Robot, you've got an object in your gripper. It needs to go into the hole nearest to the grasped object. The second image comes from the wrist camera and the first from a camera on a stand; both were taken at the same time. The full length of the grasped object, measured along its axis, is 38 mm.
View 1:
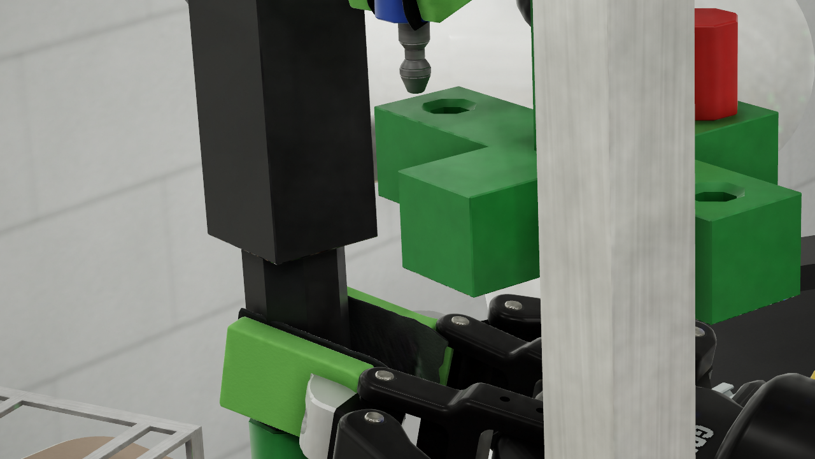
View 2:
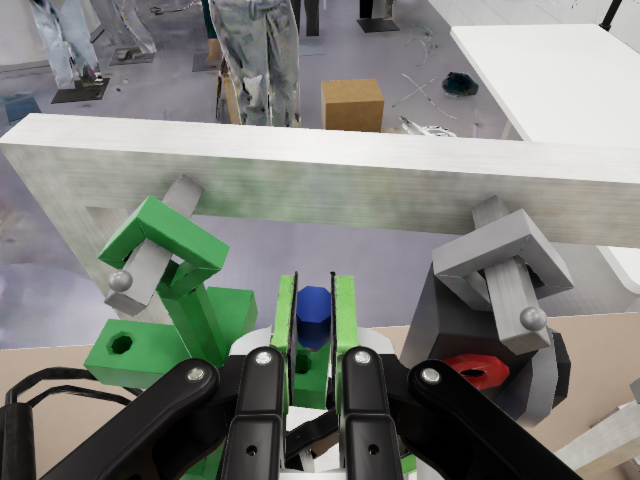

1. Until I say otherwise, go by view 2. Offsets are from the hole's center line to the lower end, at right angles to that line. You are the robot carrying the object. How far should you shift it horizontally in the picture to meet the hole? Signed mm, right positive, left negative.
-5.7 mm

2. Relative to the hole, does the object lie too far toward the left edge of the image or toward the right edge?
It lies too far toward the right edge.

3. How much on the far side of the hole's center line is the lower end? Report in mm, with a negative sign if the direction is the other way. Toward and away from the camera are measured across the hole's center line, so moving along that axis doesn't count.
+4.3

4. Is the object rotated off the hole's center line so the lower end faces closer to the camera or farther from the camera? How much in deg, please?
Farther, 2 degrees

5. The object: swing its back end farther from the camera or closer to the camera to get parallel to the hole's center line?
Farther
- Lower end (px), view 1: (416, 92)
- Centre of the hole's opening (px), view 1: (448, 106)
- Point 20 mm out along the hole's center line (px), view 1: (445, 18)
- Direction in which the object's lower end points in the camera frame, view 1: [0.03, 0.96, 0.29]
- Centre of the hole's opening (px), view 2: (301, 362)
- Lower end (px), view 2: (313, 349)
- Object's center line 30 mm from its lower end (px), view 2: (313, 314)
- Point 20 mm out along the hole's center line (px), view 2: (299, 340)
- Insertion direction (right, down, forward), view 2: [0.00, 0.68, 0.73]
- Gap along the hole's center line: 3.3 mm
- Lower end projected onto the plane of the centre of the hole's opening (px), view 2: (313, 352)
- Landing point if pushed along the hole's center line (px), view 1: (416, 106)
